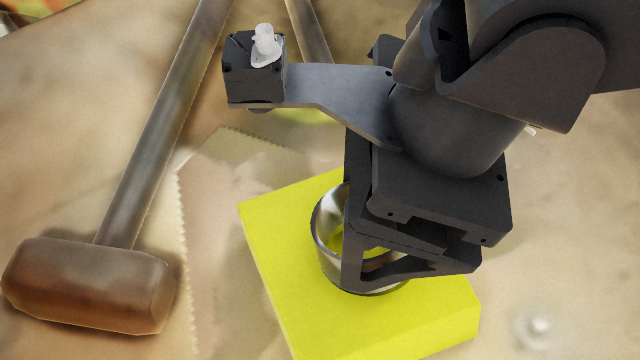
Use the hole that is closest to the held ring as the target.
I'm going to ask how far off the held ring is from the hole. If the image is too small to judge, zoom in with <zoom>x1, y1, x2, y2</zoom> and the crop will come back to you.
<zoom>300, 170, 480, 350</zoom>
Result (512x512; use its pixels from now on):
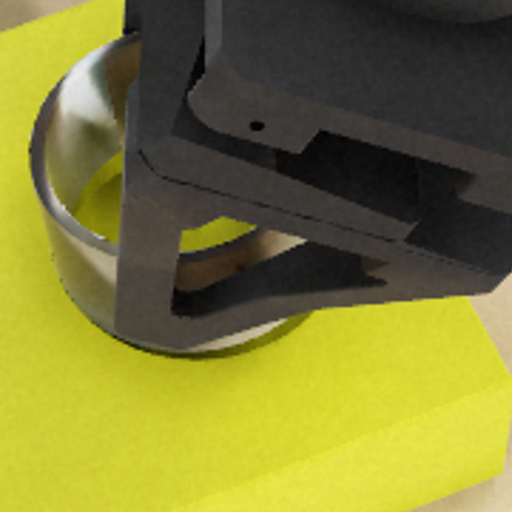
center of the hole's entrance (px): (198, 227)
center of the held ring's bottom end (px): (194, 229)
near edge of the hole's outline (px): (207, 360)
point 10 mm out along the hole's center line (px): (196, 200)
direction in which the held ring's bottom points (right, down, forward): [0.15, 0.63, 0.76]
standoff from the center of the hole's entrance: 4.1 mm
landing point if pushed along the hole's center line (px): (195, 240)
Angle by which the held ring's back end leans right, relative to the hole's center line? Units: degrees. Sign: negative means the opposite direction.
-4
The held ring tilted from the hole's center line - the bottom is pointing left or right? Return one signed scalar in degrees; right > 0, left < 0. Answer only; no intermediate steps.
4
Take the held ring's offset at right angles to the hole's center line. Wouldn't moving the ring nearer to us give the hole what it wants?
No
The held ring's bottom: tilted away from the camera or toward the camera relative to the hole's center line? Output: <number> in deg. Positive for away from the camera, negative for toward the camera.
-4
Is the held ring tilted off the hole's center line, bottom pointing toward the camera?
yes
